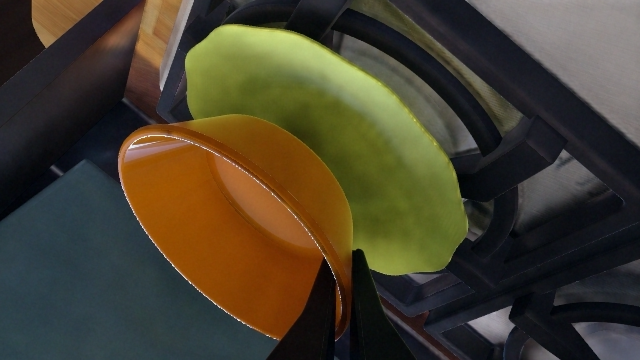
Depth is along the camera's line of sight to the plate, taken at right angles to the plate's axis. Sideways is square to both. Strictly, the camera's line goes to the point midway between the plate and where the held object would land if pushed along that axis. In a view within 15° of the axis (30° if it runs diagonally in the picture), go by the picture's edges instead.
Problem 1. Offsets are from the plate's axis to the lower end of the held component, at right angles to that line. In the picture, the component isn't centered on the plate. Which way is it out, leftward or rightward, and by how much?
Leftward, 4 mm
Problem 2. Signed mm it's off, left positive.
4 mm
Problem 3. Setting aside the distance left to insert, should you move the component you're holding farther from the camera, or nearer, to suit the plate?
Nearer
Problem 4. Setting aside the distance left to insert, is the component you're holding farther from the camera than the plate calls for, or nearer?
Farther
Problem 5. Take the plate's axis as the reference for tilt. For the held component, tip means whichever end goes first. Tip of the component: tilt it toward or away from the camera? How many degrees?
Toward, 2.8°
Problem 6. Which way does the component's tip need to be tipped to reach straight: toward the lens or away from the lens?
Toward the lens, by 2.8°.
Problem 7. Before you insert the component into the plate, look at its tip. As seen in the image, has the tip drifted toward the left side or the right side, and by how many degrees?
The right side, 2.4 degrees
